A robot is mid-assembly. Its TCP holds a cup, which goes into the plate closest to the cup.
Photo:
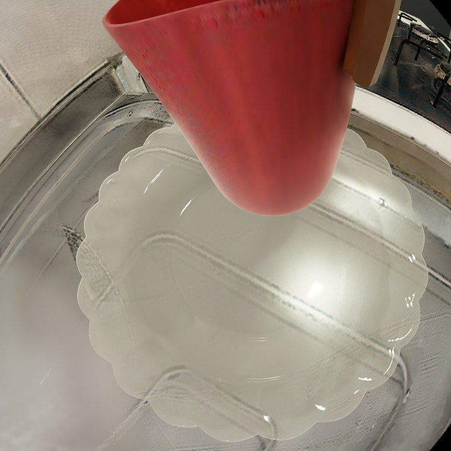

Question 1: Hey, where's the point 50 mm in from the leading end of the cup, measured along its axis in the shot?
(259, 94)
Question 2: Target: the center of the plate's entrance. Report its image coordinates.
(256, 224)
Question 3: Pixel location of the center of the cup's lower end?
(270, 158)
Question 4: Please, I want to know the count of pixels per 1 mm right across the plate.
1.9
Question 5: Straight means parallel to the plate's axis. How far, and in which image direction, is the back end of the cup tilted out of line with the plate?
7° to the left
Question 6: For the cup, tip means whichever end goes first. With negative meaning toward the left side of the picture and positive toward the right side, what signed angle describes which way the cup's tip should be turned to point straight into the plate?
-7°
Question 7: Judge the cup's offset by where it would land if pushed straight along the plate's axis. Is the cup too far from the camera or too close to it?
Too far from the camera, by 41 mm.
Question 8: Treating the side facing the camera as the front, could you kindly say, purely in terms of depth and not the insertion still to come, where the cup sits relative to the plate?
Behind it
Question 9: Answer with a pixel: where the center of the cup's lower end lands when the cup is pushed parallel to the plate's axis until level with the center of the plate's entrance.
(270, 166)
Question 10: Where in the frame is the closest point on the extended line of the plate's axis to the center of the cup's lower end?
(257, 217)
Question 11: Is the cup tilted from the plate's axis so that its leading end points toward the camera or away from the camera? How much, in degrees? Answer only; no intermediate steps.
away, 9°
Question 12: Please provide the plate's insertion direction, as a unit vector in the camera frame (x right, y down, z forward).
[0.28, 0.45, 0.85]
